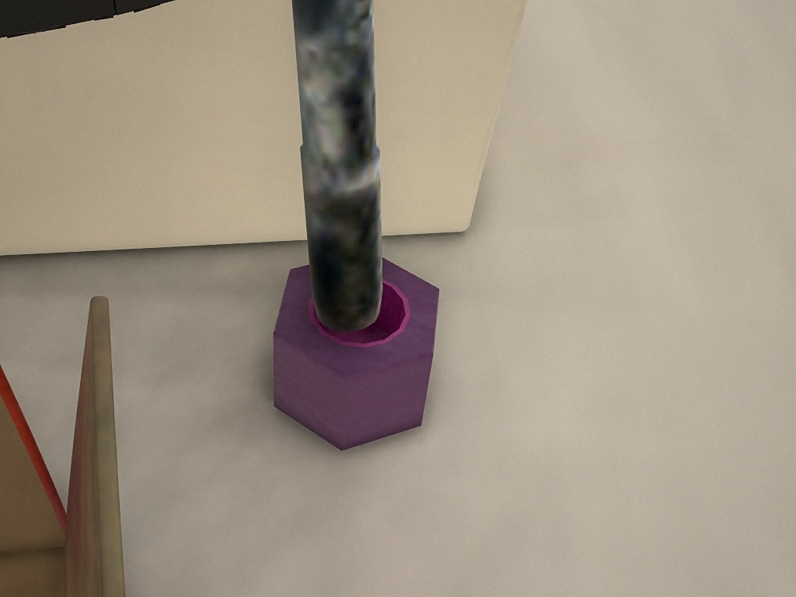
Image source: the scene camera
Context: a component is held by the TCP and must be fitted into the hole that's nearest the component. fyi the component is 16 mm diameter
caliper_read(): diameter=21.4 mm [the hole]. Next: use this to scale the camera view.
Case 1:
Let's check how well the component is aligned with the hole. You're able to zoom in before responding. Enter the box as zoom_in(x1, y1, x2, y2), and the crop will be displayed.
zoom_in(210, 120, 540, 450)
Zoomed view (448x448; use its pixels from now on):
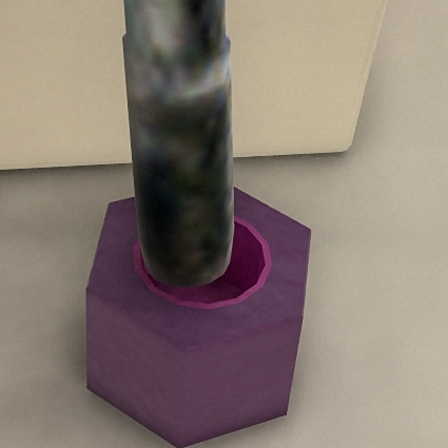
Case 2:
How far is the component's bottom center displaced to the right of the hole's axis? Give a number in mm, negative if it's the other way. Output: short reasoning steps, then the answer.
Bottom at (187,264), hole at (202,256)
Gap along the axis ≈ 1.2 mm
Pushed straight in, it lands at (186,269)
Its miss has a component of 14.6 px to the left
Scale that way ≈ 5.94 px/mm
Offset = 14.6 / 5.94 = 2.5 mm
Answer: -2.5
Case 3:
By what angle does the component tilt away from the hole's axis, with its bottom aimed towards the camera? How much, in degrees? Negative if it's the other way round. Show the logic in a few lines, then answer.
If it were straight, the component would be seen about 44° from end-on
It's seen about 51° from end-on
Its tail end leans 51 - 44 = 7° further from the camera, so its bottom points nearer to the camera
Answer: +7
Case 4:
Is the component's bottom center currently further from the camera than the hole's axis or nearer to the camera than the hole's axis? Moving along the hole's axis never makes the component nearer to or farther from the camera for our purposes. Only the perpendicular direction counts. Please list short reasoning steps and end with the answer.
Bottom at (187,264), hole at (202,256)
Gap along the axis ≈ 1.2 mm
Pushed straight in, it lands at (186,269)
Its miss has a component of 14.0 px nearer to the camera
Scale that way ≈ 4.27 px/mm
Offset = 14.0 / 4.27 = 3.3 mm
Answer: nearer
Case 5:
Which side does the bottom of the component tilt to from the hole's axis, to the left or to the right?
right
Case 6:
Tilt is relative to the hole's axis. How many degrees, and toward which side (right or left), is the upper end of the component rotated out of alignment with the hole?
5° to the left
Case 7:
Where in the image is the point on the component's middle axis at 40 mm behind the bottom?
(177,54)
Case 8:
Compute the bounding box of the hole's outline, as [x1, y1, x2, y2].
[139, 212, 265, 303]
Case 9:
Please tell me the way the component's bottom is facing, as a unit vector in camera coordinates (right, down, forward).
[0.00, 0.78, 0.62]
